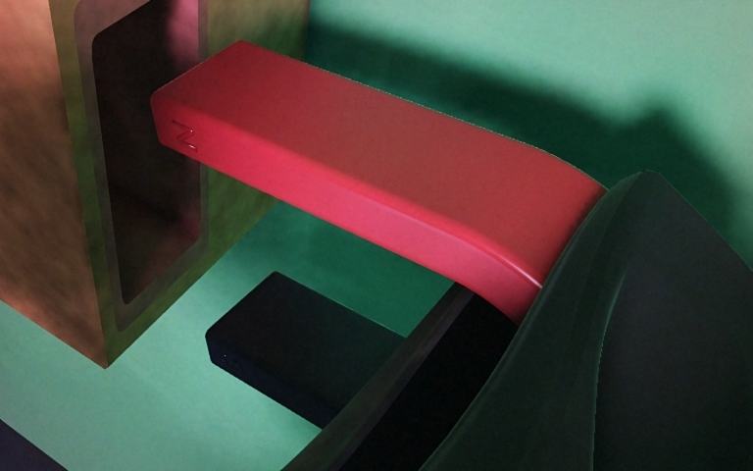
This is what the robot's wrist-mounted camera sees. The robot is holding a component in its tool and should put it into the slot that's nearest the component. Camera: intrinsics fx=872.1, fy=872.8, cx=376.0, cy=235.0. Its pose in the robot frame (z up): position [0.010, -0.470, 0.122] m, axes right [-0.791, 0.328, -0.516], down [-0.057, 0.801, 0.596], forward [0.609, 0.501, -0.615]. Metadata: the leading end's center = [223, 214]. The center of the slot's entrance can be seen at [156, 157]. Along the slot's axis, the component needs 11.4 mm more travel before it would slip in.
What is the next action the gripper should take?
Swing the component's rear end 3 deg down in the image and 12 deg away from the camera, pivoting on its leading end. Move the component 0.3 cm up in the image and 0.9 cm towards the camera. Then guide it straight in.

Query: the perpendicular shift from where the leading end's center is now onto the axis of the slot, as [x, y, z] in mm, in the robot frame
[-4.6, -7.5, 3.2]

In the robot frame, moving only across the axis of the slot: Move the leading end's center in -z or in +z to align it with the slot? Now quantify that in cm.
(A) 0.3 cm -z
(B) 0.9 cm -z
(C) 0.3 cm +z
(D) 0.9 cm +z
C

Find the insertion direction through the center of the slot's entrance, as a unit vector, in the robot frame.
[0.85, -0.53, 0.00]

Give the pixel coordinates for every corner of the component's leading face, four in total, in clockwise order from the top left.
[146, 94], [242, 36], [278, 298], [207, 363]

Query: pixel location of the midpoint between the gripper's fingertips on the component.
[606, 262]

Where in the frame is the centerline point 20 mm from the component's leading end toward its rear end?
[314, 259]

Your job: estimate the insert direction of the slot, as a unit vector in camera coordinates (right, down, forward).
[-0.85, -0.47, 0.25]

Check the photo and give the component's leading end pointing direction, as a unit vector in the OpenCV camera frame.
[-0.81, -0.37, 0.45]

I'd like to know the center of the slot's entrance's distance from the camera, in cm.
14.9 cm

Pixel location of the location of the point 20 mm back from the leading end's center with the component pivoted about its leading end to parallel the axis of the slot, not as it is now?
[320, 270]

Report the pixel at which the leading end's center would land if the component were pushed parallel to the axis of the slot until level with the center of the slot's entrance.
[171, 183]

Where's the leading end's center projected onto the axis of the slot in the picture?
[211, 189]
